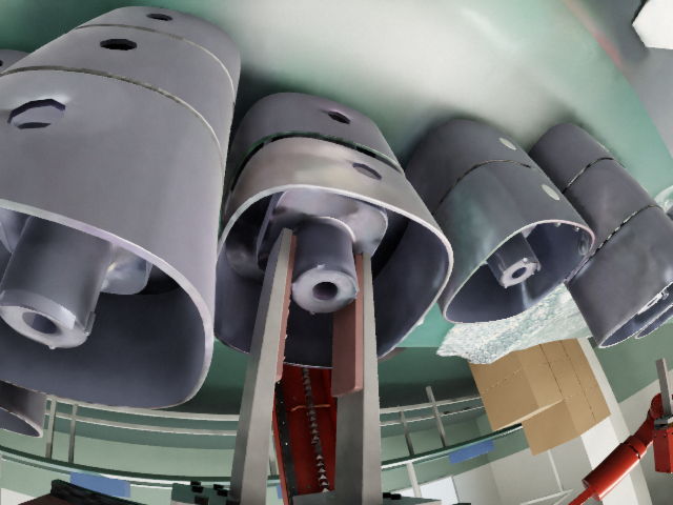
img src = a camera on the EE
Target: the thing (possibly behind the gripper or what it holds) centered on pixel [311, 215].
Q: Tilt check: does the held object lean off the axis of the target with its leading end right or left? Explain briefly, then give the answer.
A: Leading end at (317, 231)
30 mm back along its center line: (323, 276)
If it were straight, that would be at (328, 286)
The difference has a component of 3.3 px left
At about 2.64 px/mm, that's 3.3 / 2.64 = 1.2 mm
Its rear end leans asin(1.2 / 30) = 2° that way, so its leading end points right
So: right
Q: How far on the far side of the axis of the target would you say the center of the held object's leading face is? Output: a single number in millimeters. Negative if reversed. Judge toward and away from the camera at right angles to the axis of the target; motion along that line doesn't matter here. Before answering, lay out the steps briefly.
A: Leading end at (317, 231), target at (311, 215)
Gap along the axis ≈ 10.1 mm
Pushed straight on, it lands at (314, 216)
Its miss has a component of 1.3 px away from the camera
Scale that way ≈ 1.58 px/mm
Offset = 1.3 / 1.58 = 0.8 mm
So: 0.8
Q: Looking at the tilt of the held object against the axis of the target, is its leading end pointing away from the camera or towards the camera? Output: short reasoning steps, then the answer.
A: Leading end at (317, 231)
30 mm back along its center line: (323, 276)
If it were straight, that would be at (328, 286)
The difference has a component of 9.2 px towards the camera
At about 1.54 px/mm, that's 9.2 / 1.54 = 6.0 mm
Its rear end leans asin(6.0 / 30) = 12° that way, so its leading end points away from the camera
So: away
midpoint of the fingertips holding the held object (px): (318, 256)
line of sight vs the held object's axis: 34°
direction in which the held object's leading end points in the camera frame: [-0.11, -0.61, 0.78]
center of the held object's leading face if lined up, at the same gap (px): (314, 230)
